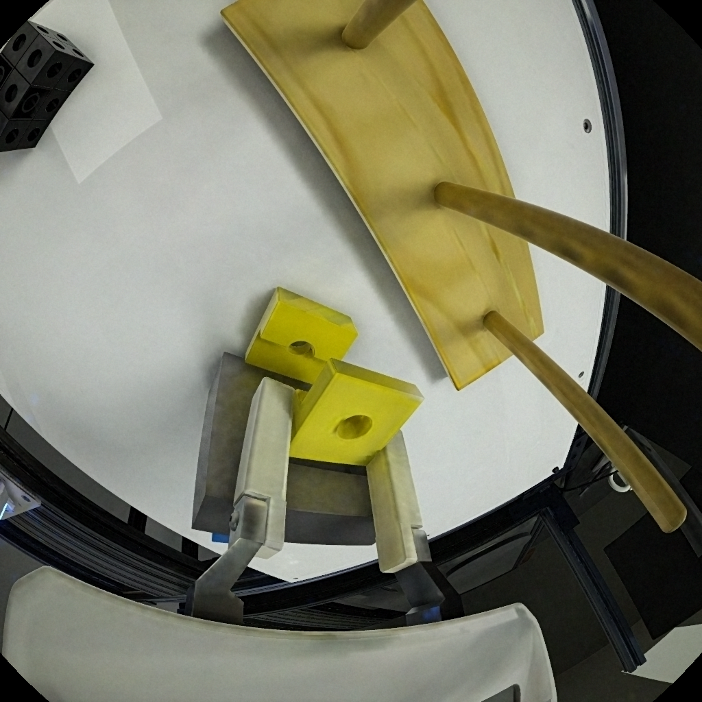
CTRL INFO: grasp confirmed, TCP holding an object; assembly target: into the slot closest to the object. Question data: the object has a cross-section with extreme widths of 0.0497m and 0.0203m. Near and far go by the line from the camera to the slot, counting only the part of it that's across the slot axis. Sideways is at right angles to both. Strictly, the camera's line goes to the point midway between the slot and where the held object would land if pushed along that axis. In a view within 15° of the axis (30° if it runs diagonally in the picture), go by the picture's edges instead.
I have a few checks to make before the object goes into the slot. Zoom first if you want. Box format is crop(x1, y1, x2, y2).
crop(190, 320, 400, 530)
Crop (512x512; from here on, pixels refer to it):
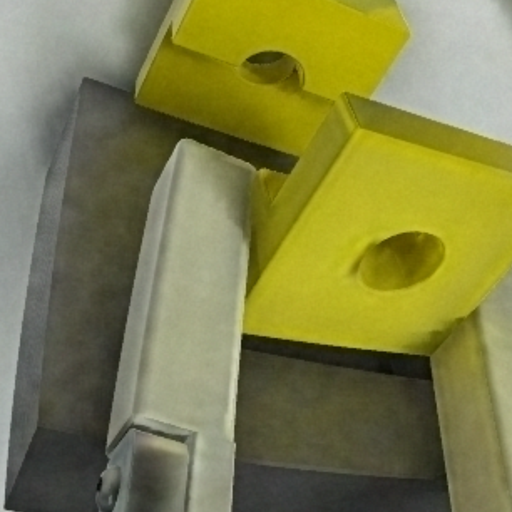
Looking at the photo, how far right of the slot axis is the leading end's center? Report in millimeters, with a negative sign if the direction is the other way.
-3.3
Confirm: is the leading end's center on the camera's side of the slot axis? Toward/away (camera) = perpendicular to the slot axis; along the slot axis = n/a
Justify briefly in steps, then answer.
Leading end at (324, 308), slot at (329, 327)
Gap along the axis ≈ 8.7 mm
Pushed straight in, it lands at (306, 333)
Its miss has a component of 17.9 px towards the camera
Scale that way ≈ 2.99 px/mm
Offset = 17.9 / 2.99 = 6.0 mm
So: yes
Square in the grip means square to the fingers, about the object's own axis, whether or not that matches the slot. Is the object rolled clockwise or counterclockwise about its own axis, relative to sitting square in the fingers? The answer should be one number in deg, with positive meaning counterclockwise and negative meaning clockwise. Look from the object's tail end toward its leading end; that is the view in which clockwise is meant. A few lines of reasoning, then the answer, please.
Across its leading end, its midline runs from (216, 290) to (418, 322)
Square in the fingers, that would run from (214, 273) to (423, 338)
So it's rolled about 11° counterclockwise
So: +11
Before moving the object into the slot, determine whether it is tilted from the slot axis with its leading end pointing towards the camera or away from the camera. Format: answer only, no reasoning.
towards
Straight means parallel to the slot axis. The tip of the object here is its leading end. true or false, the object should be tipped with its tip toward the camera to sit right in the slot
false
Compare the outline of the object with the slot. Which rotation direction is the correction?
Clockwise
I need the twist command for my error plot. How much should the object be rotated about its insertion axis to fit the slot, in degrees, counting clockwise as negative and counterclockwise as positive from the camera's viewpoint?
-5°
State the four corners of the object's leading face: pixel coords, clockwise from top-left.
(209, 253), (404, 289), (432, 357), (224, 331)
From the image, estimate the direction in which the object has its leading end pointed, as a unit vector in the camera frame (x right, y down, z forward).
[-0.51, 0.78, 0.37]
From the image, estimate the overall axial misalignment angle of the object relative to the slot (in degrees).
2
